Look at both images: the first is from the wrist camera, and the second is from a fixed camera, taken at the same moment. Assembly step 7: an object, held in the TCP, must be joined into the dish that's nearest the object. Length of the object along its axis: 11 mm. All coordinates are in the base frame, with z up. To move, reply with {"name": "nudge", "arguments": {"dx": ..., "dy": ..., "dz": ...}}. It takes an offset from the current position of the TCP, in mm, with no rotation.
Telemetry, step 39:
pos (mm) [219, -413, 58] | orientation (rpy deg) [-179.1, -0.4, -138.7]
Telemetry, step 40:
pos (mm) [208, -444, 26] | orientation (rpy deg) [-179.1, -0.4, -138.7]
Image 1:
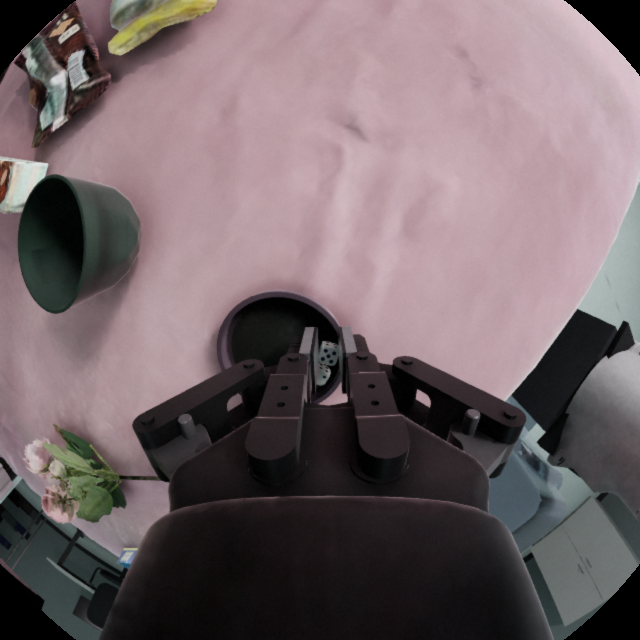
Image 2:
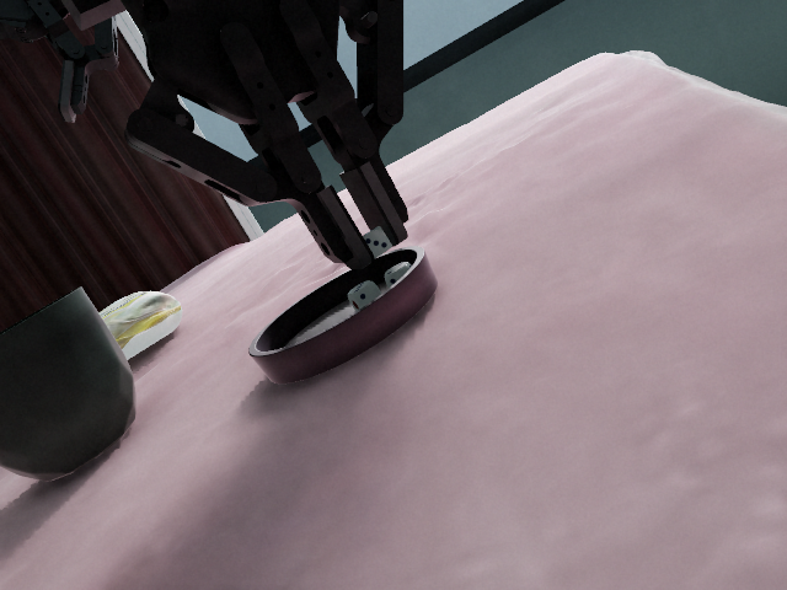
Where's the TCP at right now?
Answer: [208, -444, 26]
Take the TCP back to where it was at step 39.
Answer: {"name": "nudge", "arguments": {"dx": 11, "dy": 31, "dz": 32}}
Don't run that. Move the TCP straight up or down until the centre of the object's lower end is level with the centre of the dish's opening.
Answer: {"name": "nudge", "arguments": {"dx": 0, "dy": 0, "dz": -4}}
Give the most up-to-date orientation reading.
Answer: [-179.1, -0.4, -138.7]
